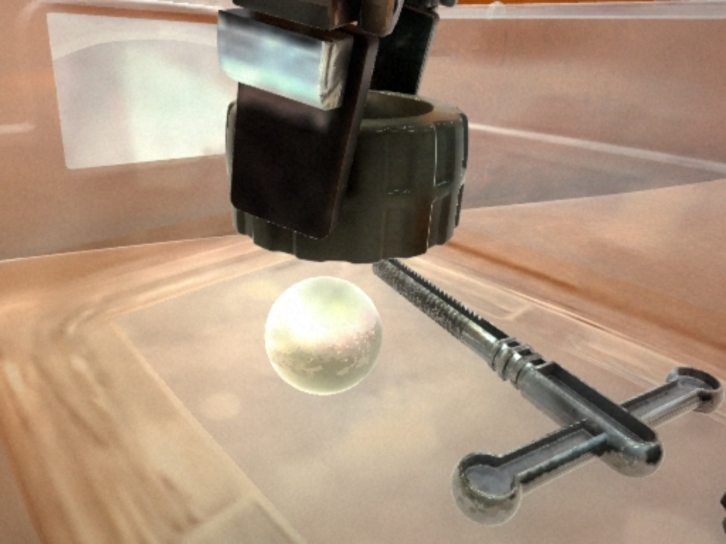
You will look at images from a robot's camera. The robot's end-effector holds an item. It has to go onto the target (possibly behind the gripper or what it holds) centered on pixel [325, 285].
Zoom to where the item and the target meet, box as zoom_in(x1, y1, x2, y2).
zoom_in(250, 50, 560, 360)
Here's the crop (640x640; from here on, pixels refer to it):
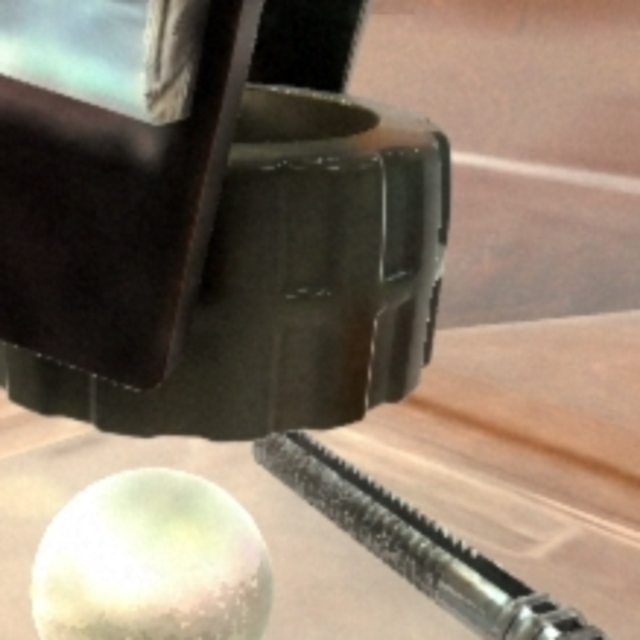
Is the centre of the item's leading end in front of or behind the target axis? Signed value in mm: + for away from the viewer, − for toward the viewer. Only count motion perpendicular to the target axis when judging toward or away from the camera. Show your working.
Leading end at (198, 342), target at (156, 486)
Gap along the axis ≈ 22.8 mm
Pushed straight on, it lands at (191, 490)
Its miss has a component of 2.6 px toward the viewer
Scale that way ≈ 3.5 px/mm
Offset = 2.6 / 3.5 = 0.7 mm
Answer: -0.7
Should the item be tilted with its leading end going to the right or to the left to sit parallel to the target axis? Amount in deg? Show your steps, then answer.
Leading end at (198, 342)
10 mm back along its center line: (200, 269)
If it were straight, that would be at (202, 269)
The difference has a component of 1.4 px to the left
At about 7.81 px/mm, that's 1.4 / 7.81 = 0.2 mm
Its tail end leans asin(0.2 / 10) = 1° that way, so its leading end points to the right
Answer: Left, 1°
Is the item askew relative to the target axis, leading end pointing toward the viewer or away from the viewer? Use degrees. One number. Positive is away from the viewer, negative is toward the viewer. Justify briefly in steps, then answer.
If it were straight, the item would be seen about 68° from end-on
It's seen about 68° from end-on
Its tail end leans 68 - 68 = 0°
Answer: 0
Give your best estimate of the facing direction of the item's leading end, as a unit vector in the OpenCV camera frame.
[-0.04, 0.88, 0.47]
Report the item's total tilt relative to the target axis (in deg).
1°
